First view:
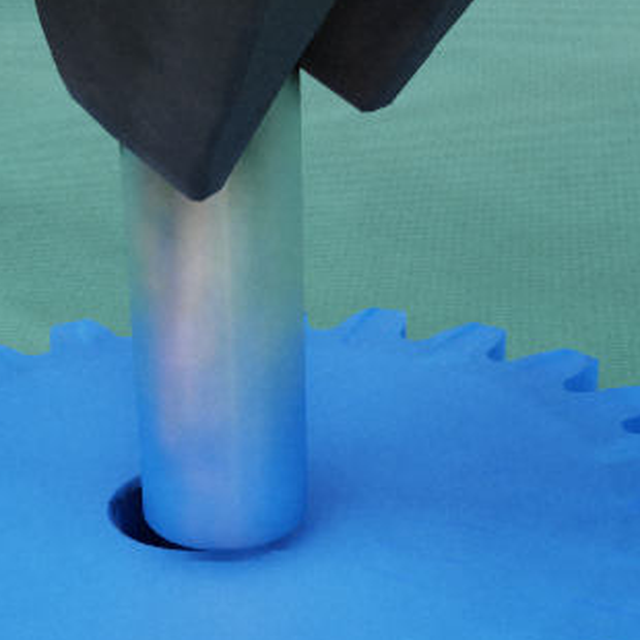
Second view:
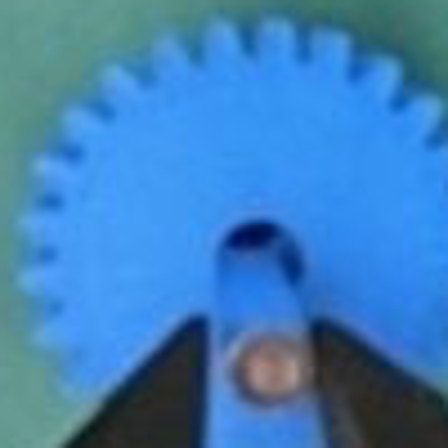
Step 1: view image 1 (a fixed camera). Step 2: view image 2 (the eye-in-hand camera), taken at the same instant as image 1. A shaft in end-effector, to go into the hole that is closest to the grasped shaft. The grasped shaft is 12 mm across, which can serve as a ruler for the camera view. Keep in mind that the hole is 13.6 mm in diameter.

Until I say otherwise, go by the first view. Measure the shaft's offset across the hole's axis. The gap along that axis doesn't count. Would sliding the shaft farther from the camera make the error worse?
No

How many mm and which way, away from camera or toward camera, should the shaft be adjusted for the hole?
4 mm away from the camera.

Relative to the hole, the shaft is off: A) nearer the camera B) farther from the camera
A

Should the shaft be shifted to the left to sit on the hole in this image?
Yes
